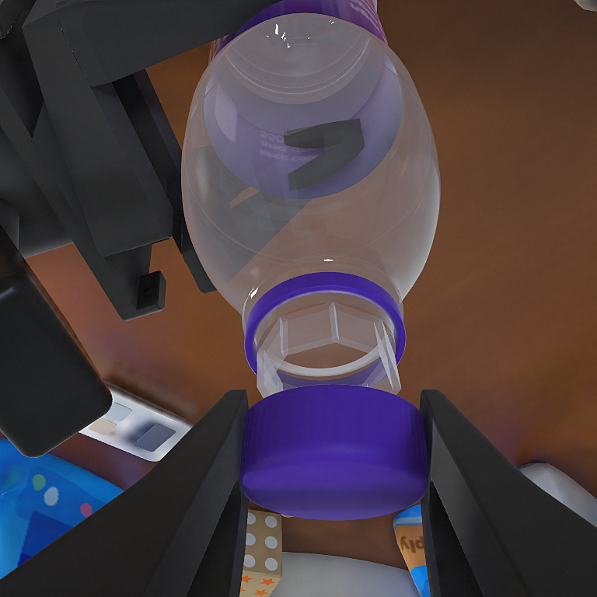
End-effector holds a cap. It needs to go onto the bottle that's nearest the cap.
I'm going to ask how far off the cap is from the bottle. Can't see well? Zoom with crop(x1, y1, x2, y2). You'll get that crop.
crop(230, 280, 490, 540)
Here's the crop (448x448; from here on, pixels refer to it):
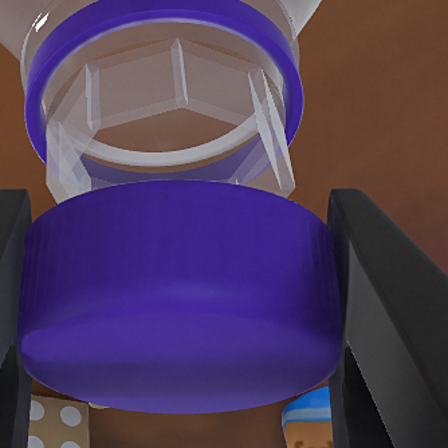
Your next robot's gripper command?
Swing the cap's rear end 4.4 degrees right and 13.5 degrees to the near side, pivoting on its leading end. Shift the cap 2.0 mm to the near side. Then push it straight on.
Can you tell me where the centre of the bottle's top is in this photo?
(171, 187)
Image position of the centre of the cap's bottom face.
(177, 250)
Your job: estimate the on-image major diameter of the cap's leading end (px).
312
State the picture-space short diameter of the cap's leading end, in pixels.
132
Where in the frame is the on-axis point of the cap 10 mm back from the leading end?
(178, 352)
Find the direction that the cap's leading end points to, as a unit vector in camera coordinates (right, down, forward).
[0.02, -0.82, 0.57]
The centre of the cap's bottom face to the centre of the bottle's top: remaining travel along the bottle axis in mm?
6.3 mm
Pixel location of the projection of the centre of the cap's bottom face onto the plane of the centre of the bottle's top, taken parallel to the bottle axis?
(173, 200)
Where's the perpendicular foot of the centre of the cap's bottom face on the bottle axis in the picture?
(176, 237)
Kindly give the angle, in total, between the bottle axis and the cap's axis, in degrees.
14.2
